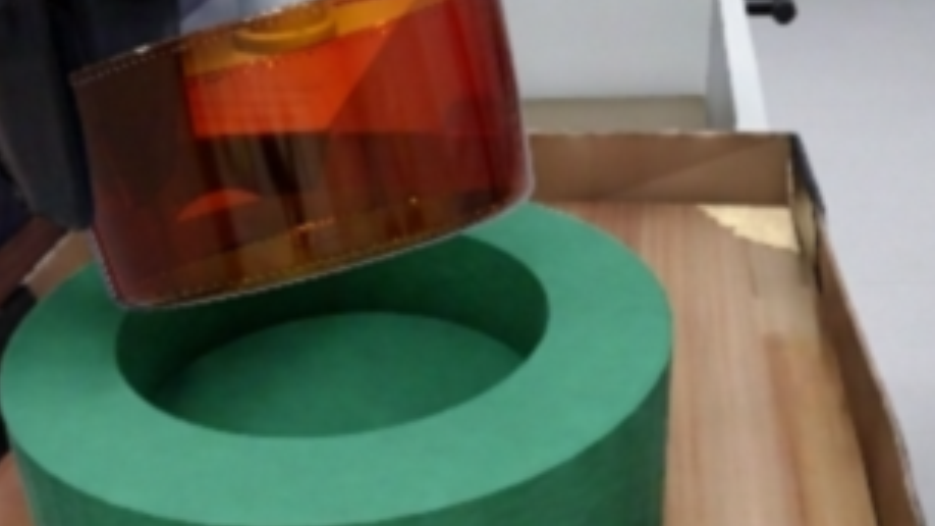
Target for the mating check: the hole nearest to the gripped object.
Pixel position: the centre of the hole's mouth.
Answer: (330, 313)
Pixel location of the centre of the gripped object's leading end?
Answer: (324, 250)
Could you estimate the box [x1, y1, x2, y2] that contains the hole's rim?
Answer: [114, 223, 549, 438]
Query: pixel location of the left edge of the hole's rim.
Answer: (115, 338)
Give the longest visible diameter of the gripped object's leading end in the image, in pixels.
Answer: 432 px
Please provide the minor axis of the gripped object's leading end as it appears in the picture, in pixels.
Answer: 42 px
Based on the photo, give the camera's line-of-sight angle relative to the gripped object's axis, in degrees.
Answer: 85°
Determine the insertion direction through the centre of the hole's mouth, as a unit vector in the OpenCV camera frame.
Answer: [0.10, 0.86, 0.50]
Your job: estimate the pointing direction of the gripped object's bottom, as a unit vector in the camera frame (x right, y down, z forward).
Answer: [0.26, 0.95, 0.18]
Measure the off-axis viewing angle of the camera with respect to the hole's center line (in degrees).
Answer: 62°
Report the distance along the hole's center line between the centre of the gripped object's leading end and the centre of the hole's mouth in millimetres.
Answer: 14.6 mm
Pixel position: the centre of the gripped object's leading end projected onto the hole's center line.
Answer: (322, 244)
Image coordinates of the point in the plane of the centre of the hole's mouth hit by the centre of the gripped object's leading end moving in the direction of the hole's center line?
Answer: (332, 320)
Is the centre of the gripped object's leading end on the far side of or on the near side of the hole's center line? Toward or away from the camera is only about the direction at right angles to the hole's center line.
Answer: Near side
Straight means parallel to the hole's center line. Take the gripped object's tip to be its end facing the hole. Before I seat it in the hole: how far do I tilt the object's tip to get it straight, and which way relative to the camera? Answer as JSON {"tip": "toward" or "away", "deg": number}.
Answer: {"tip": "away", "deg": 20}
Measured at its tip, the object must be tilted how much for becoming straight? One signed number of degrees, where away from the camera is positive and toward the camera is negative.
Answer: +20°
